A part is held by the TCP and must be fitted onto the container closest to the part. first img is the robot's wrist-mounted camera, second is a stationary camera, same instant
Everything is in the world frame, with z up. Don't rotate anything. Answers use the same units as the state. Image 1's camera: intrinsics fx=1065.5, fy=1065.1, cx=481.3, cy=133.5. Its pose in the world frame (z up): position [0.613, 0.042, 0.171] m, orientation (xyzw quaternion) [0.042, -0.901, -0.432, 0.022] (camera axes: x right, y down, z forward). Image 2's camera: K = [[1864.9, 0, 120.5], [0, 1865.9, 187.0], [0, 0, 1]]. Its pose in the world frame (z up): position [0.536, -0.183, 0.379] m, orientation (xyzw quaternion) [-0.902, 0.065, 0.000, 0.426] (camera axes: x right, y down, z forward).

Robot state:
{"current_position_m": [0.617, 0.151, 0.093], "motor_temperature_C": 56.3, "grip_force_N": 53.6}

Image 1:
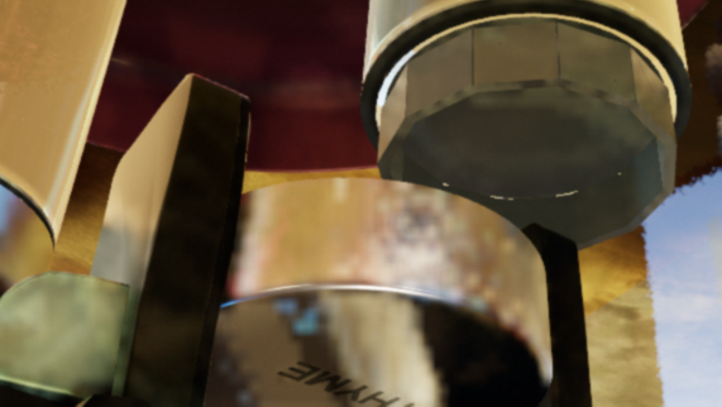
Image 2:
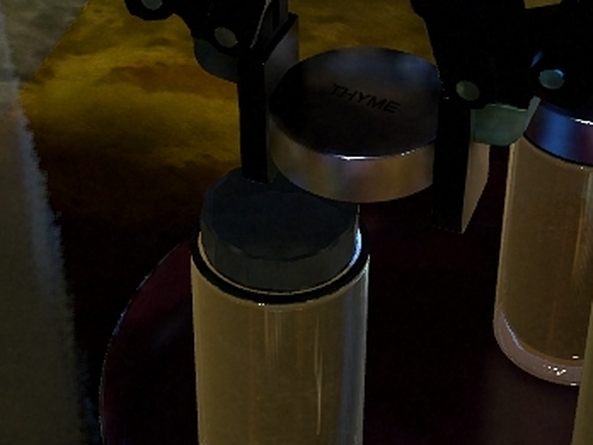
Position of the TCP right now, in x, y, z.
[0.617, 0.151, 0.093]
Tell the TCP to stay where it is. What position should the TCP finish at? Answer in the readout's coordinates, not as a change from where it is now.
[0.617, 0.151, 0.093]
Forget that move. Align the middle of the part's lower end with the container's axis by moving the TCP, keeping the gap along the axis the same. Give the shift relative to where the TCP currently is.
[-0.020, -0.002, 0.000]
